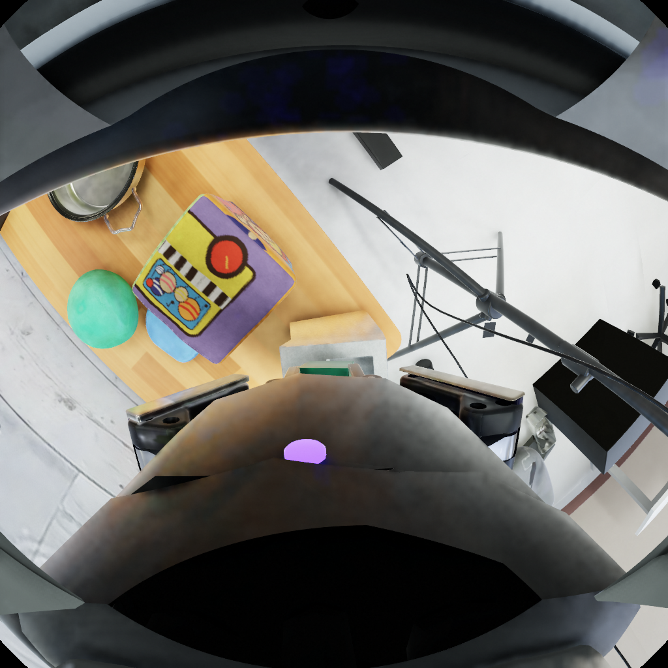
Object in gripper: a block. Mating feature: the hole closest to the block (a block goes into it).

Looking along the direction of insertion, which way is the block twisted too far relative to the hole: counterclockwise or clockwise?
clockwise

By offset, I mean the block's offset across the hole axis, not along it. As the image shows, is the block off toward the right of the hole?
No

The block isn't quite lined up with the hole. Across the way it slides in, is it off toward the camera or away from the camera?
away

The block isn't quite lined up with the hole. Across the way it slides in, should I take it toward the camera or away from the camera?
toward

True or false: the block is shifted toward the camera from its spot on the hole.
False
